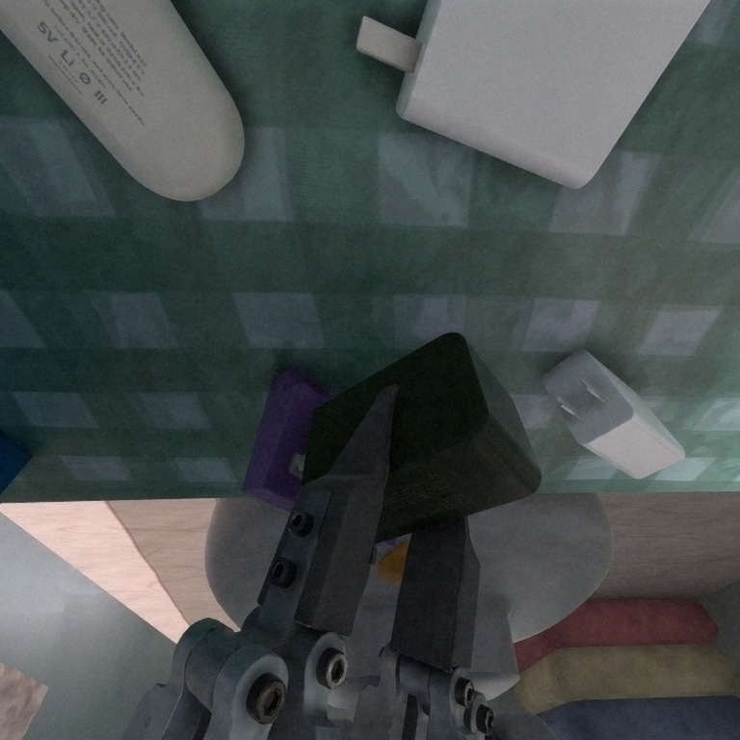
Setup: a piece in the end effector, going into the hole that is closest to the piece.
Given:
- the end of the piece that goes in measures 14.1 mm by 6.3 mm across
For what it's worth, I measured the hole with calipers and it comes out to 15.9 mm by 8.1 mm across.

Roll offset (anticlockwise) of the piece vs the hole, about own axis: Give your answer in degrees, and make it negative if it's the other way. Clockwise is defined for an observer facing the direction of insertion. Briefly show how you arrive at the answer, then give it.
Across its leading end, its midline runs from (310, 477) to (312, 463)
Matched to the hole, that would run from (310, 477) to (312, 463)
So it's rolled about 0°
So: 0
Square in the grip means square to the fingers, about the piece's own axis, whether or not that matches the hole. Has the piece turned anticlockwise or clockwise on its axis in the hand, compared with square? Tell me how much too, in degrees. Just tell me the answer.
Anticlockwise, 1 degree
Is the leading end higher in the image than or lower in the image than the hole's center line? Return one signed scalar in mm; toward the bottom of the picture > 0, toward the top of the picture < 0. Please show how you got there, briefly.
Leading end at (311, 470), hole at (308, 470)
Gap along the axis ≈ 4.3 mm
Pushed straight in, it lands at (305, 471)
Its miss has a component of 0.7 px toward the bottom of the picture
Scale that way ≈ 2.49 px/mm
Offset = 0.7 / 2.49 = 0.3 mm
So: 0.3
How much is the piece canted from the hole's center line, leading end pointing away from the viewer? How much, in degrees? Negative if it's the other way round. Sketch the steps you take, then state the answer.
Leading end at (311, 470)
50 mm back along its center line: (415, 421)
If it were straight, that would be at (407, 447)
The difference has a component of 17.9 px away from the viewer
At about 1.8 px/mm, that's 17.9 / 1.8 = 9.9 mm
Its tail end leans asin(9.9 / 50) = 11° that way, so its leading end points toward the viewer
So: -11
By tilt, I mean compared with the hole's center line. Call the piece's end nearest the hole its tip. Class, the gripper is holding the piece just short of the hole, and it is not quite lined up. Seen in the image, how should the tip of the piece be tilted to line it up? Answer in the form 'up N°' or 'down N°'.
up 9°
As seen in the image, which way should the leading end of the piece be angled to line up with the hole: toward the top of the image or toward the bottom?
top
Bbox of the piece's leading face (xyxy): [297, 456, 324, 484]
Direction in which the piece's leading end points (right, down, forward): [-0.78, 0.45, 0.43]
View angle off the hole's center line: 37 degrees
